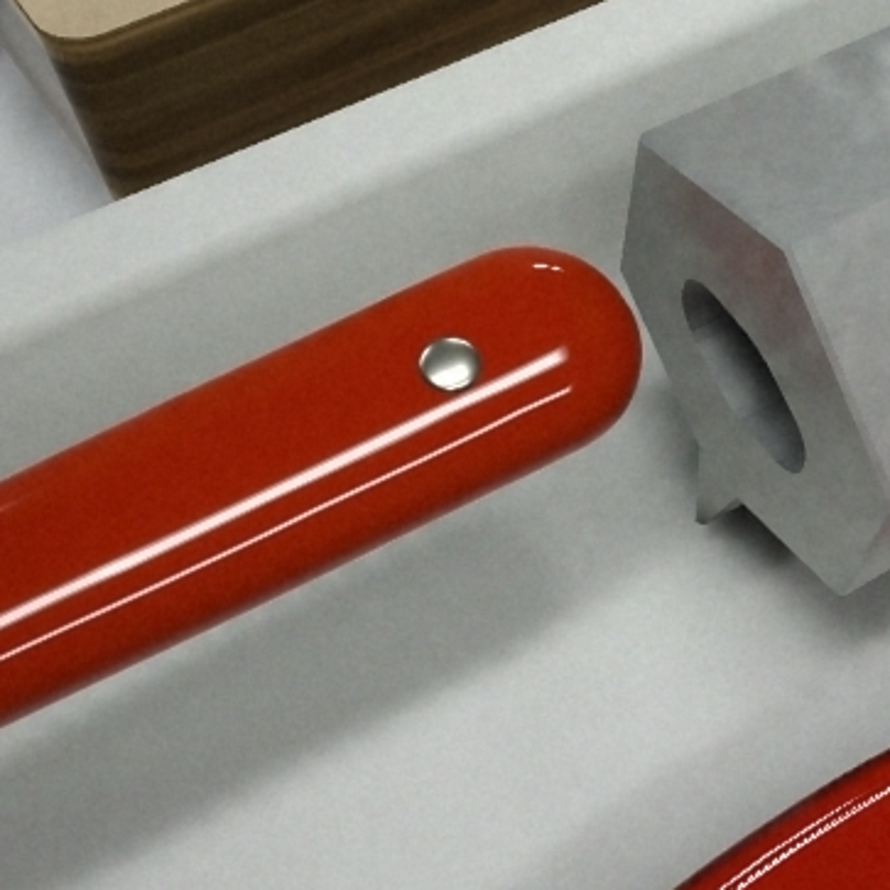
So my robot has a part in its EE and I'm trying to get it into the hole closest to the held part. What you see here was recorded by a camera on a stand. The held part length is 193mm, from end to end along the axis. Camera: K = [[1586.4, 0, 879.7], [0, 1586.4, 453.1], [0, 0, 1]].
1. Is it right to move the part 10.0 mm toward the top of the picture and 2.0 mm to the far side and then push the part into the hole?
No. That move goes the wrong way. Move the part 10.0 mm toward the bottom of the picture and 2.0 mm to the far side. Then push it straight in.
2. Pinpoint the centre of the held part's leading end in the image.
(626, 306)
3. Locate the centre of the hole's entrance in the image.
(742, 377)
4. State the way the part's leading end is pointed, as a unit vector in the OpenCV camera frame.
[0.80, -0.44, 0.40]
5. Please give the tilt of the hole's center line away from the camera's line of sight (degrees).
70.1
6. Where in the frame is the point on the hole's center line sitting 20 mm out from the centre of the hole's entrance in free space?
(545, 478)
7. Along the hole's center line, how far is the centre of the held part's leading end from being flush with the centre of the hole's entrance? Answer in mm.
7.3 mm
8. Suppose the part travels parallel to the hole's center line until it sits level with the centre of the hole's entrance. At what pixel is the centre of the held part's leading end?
(697, 272)
